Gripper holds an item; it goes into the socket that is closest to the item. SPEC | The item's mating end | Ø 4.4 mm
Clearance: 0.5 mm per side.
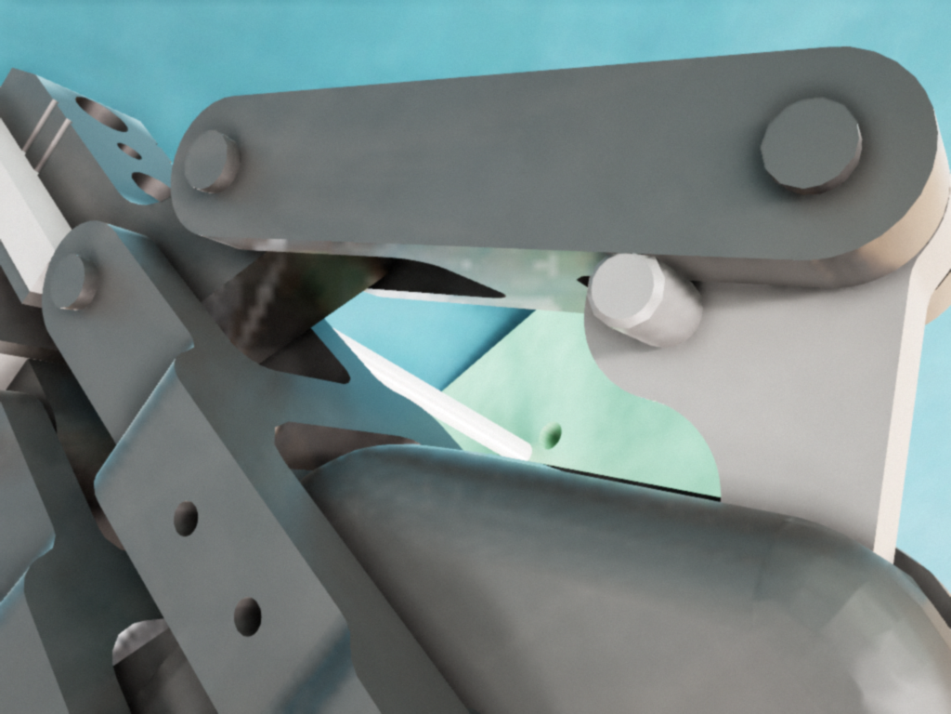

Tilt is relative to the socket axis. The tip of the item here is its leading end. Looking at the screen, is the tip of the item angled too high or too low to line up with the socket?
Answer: Too low
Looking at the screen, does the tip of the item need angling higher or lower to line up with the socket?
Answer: Higher
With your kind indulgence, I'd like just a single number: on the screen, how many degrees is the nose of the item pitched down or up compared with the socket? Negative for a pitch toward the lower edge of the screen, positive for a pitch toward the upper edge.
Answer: -3°
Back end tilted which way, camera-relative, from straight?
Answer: Away from the camera.
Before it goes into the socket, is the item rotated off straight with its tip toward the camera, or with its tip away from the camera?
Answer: It's rotated with its tip toward the camera.
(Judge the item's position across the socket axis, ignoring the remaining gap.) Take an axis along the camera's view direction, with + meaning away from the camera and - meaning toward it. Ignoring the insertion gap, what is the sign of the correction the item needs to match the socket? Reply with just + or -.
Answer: -
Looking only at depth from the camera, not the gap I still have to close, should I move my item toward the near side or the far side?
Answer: Toward the near side.
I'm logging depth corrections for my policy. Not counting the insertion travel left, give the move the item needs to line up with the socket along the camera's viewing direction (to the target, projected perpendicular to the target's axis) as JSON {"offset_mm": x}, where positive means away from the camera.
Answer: {"offset_mm": -3}
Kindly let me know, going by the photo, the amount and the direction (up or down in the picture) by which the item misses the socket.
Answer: Down, 5 mm
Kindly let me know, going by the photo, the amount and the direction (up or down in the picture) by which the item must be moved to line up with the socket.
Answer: Up, 5 mm
